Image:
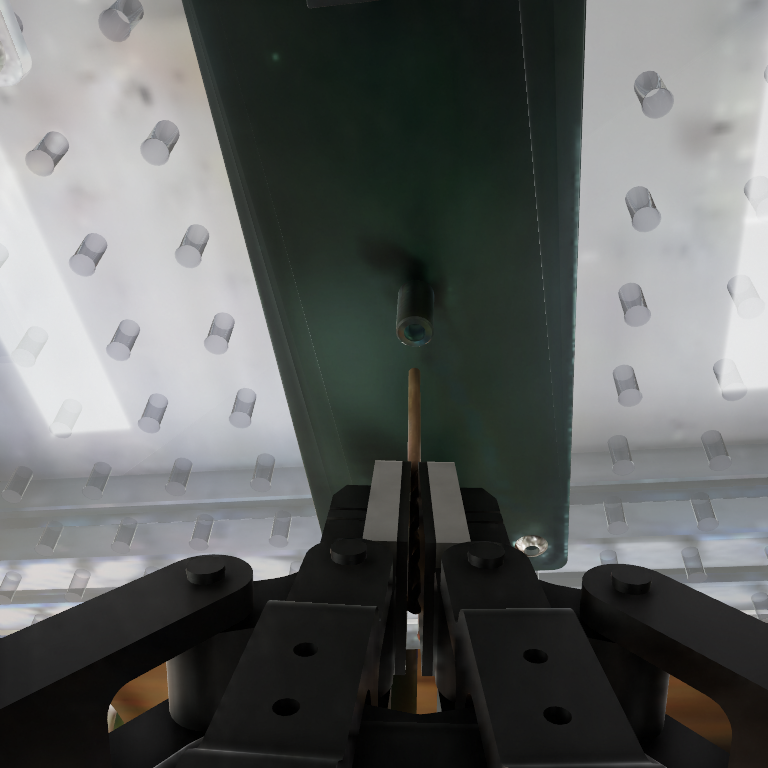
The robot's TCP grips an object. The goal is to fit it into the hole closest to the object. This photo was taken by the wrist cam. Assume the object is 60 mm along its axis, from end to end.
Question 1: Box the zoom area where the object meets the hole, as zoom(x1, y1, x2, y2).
zoom(330, 310, 500, 480)
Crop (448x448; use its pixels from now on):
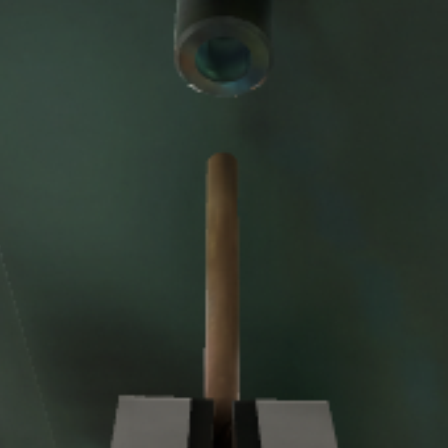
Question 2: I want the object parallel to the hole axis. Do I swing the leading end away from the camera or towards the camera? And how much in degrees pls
away, 0.1°
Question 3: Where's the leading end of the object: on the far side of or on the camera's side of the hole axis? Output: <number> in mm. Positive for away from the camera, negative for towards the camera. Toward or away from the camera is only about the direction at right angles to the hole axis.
8
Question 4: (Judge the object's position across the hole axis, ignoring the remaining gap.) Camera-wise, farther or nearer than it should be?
Farther
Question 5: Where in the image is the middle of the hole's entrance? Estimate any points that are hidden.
[223, 60]
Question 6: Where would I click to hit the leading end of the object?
[222, 162]
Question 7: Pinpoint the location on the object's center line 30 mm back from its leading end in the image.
[221, 434]
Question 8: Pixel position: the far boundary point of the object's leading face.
[222, 174]
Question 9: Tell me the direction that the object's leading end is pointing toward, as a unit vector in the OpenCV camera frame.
[0.03, -0.65, 0.76]
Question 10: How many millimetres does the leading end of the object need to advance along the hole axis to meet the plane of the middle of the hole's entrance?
3 mm
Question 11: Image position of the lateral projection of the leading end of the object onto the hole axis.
[222, 82]
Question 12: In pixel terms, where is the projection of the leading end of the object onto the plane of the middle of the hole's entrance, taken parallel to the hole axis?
[223, 140]
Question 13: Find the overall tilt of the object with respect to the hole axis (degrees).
1.1°
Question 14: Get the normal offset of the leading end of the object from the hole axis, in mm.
8 mm
